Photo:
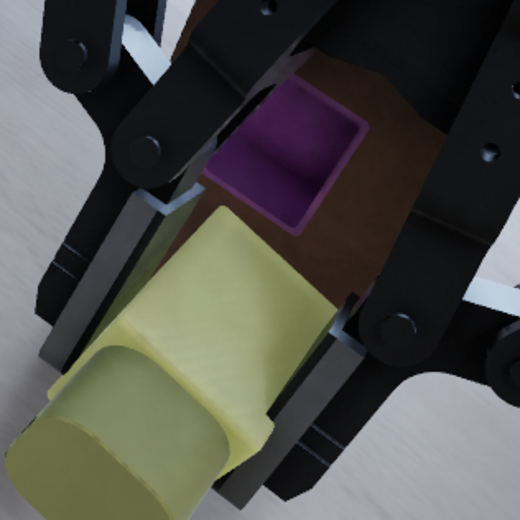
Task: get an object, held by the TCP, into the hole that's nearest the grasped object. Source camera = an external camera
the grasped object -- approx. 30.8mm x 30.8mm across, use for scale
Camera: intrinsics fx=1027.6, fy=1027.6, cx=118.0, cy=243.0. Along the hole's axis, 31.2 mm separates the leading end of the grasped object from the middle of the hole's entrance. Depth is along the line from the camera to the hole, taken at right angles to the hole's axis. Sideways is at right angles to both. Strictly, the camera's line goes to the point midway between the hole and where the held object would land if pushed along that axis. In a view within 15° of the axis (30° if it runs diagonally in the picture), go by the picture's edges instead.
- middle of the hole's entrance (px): [262, 138]
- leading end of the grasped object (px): [240, 300]
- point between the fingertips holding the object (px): [171, 387]
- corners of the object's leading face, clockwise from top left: [223, 202], [348, 317], [256, 387], [145, 284]
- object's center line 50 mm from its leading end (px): [102, 475]
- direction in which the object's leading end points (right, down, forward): [0.52, -0.52, 0.67]
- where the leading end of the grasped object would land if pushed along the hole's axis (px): [306, 217]
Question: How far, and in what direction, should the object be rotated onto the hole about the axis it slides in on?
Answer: 11 degrees counterclockwise
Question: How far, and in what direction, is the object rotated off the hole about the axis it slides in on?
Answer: 11 degrees clockwise
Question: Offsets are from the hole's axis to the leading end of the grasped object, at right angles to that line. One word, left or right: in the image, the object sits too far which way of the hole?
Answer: right
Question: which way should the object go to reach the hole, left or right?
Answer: left
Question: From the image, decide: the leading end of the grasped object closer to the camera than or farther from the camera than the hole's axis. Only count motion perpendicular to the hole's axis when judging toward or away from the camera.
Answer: farther
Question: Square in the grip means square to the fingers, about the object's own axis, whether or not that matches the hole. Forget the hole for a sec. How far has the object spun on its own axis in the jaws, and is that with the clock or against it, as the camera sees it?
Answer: 10 degrees with the clock
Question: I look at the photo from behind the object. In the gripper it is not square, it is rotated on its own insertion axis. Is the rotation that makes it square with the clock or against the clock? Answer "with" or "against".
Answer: against
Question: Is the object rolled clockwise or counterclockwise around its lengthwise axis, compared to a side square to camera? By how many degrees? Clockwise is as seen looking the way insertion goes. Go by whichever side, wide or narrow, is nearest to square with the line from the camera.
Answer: clockwise, 7 degrees
